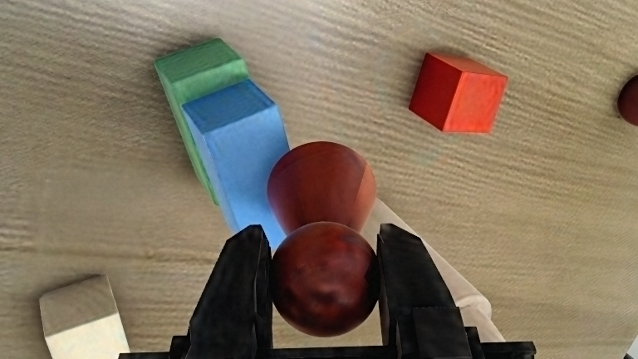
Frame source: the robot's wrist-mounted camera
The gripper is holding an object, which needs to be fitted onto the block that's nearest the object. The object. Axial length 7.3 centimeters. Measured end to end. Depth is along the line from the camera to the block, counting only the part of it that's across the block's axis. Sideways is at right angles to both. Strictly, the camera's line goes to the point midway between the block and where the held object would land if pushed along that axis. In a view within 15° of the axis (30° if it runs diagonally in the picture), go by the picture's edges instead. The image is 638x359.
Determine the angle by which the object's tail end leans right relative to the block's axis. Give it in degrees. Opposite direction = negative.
-18
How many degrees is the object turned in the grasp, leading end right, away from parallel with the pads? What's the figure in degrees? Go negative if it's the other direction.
0
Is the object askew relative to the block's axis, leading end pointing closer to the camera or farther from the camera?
Farther
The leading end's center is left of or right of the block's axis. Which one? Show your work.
Leading end at (321, 190), block at (262, 187)
Gap along the axis ≈ 12.5 mm
Pushed straight on, it lands at (307, 175)
Its miss has a component of 41.6 px right
Scale that way ≈ 2.71 px/mm
Offset = 41.6 / 2.71 = 15.4 mm
Answer: Right
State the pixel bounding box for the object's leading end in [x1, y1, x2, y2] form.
[267, 139, 376, 237]
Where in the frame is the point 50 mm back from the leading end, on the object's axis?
(324, 266)
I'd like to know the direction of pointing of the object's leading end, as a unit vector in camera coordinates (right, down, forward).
[-0.01, -0.42, 0.91]
